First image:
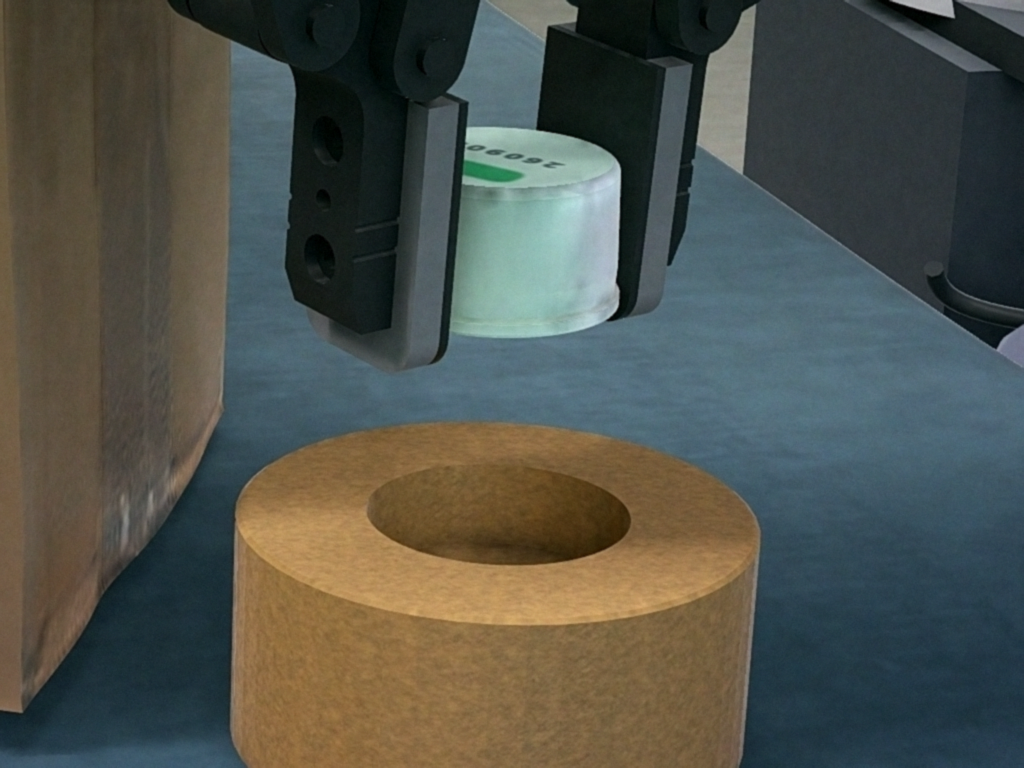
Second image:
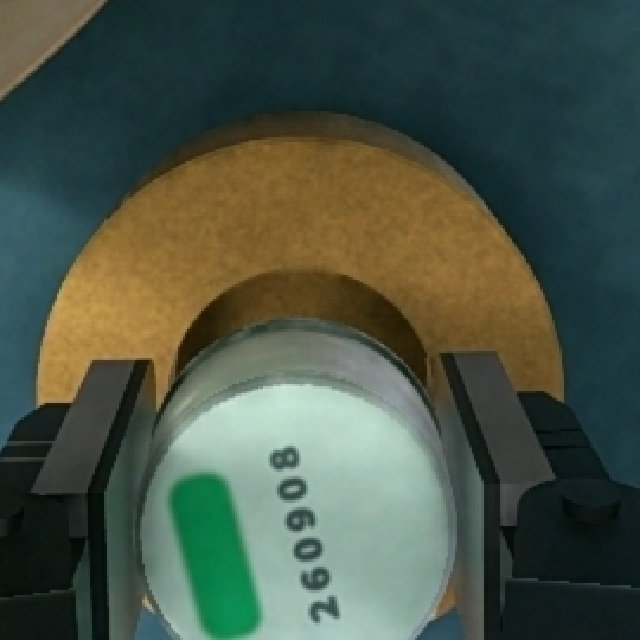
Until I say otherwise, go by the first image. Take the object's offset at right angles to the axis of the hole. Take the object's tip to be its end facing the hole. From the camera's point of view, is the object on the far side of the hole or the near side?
The far side
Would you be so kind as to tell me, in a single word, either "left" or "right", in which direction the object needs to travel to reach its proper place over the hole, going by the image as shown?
right
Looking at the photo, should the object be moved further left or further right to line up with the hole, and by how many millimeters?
Further right, 2 mm
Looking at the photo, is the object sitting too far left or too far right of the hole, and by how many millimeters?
Too far left, 2 mm
